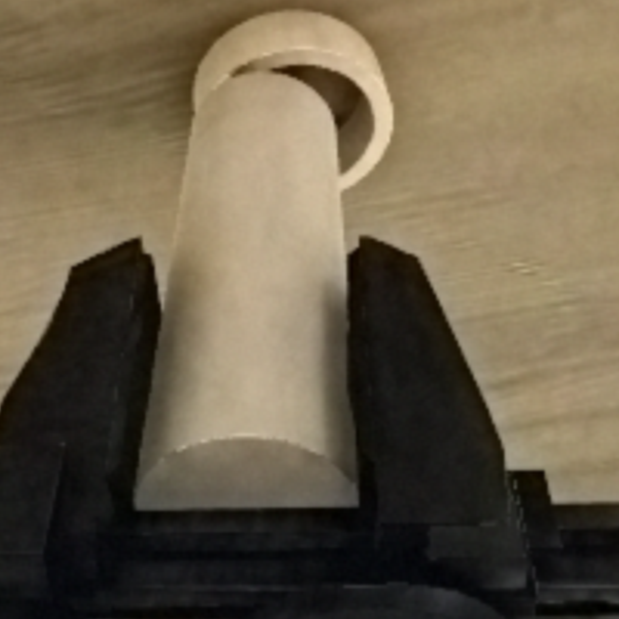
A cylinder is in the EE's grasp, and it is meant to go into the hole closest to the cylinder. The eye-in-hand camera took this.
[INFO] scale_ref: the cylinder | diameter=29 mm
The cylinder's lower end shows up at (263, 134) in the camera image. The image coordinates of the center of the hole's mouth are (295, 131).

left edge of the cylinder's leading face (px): (192, 143)
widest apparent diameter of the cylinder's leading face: 144 px
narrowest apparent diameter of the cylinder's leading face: 122 px
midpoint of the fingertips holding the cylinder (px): (252, 289)
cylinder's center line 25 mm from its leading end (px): (260, 207)
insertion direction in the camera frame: [-0.09, -0.59, 0.81]
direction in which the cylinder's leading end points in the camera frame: [0.03, -0.49, 0.87]
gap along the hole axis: 3 mm
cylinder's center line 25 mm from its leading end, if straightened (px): (276, 219)
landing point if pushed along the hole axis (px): (262, 125)

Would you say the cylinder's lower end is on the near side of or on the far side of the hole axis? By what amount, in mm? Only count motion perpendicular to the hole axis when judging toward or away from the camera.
3 mm to the near side

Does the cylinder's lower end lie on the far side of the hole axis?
no

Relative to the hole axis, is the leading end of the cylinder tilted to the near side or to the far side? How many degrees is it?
7.5° to the far side

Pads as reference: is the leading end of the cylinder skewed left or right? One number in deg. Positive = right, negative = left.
0.1

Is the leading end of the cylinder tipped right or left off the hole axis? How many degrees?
5.5° right
